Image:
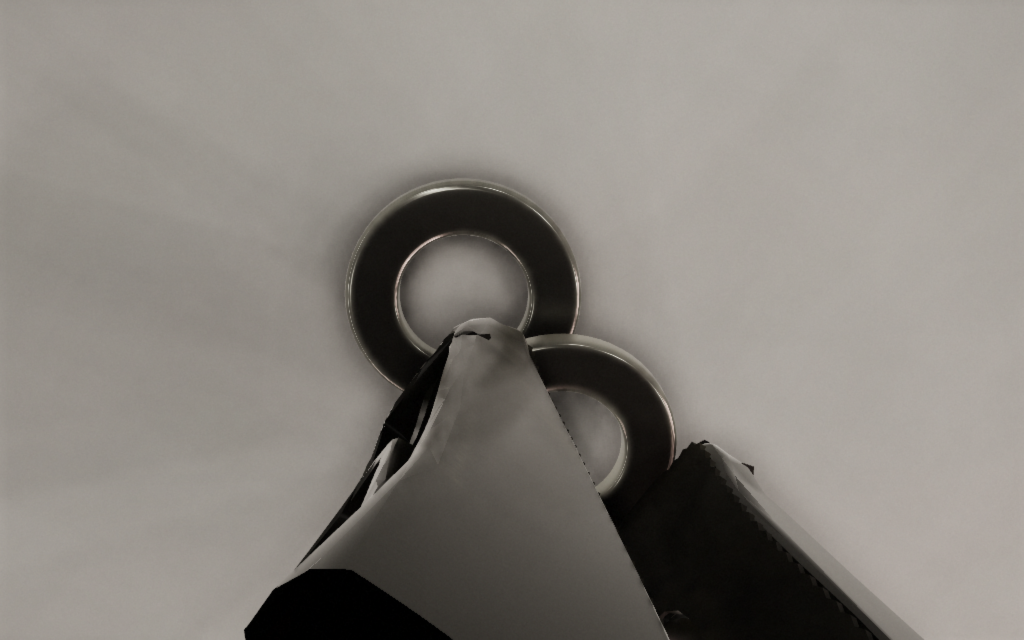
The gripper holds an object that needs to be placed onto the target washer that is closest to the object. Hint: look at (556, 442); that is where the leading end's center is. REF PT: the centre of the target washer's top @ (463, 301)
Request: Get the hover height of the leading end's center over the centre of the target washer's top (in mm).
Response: 2.9 mm
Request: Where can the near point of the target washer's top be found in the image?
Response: (445, 181)
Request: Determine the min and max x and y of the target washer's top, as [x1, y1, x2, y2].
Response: [344, 181, 582, 410]
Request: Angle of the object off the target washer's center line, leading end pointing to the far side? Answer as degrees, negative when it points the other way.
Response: -3
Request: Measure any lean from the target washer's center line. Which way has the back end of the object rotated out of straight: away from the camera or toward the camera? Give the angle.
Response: Away from the camera, 3°
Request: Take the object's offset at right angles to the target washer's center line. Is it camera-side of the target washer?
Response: No.
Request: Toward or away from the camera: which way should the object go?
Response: Toward the camera
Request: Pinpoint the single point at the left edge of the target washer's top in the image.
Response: (344, 317)
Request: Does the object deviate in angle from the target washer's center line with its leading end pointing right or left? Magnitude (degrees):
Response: 0°
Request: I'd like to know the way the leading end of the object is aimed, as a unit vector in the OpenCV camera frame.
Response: [-0.06, -0.34, 0.94]
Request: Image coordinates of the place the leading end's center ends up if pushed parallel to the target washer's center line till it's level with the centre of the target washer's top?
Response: (553, 428)
